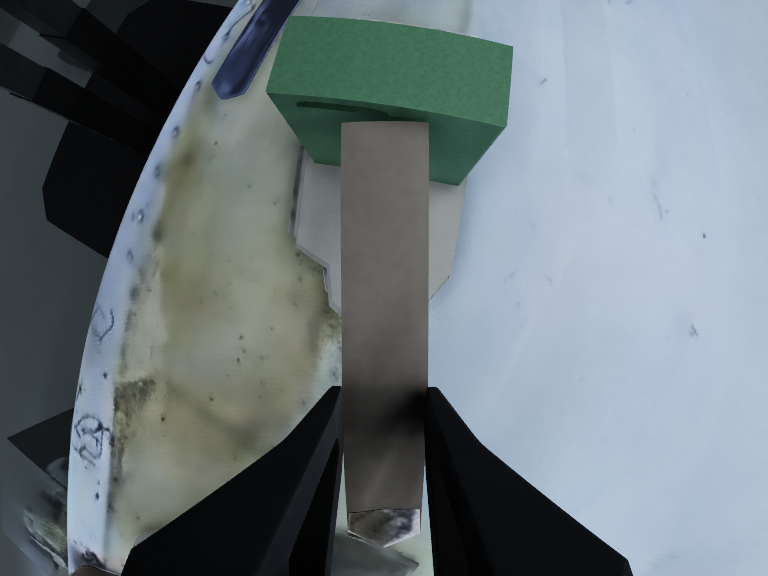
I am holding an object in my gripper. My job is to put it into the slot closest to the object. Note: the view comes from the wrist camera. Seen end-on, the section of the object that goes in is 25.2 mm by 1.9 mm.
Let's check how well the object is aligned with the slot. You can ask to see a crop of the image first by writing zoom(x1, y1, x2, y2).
zoom(110, 50, 540, 480)
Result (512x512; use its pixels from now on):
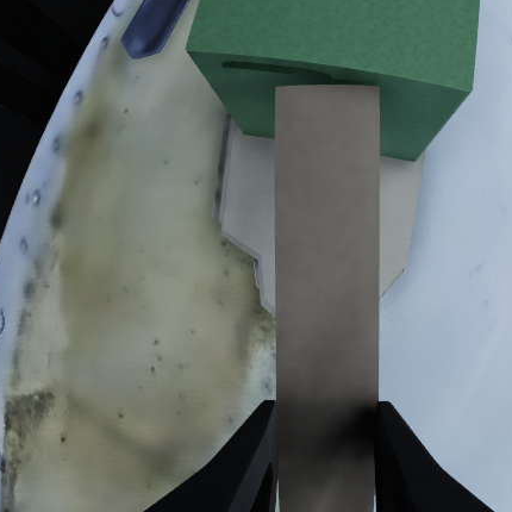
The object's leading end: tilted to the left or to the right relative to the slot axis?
left
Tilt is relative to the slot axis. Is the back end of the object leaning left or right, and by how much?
Right, 9.7°
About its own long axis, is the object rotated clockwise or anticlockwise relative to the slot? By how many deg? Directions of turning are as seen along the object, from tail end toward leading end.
clockwise, 0.1 degrees
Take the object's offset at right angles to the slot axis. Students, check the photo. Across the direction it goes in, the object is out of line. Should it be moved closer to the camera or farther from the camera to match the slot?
Farther
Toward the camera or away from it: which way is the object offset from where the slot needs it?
Toward
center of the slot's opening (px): (274, 68)
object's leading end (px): (327, 86)
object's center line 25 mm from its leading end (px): (327, 185)
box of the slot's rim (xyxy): [220, 61, 330, 78]
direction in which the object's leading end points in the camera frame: [0.00, -1.00, -0.06]
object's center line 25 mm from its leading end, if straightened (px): (309, 184)
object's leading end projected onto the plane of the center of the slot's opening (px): (329, 75)
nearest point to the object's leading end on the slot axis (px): (272, 79)
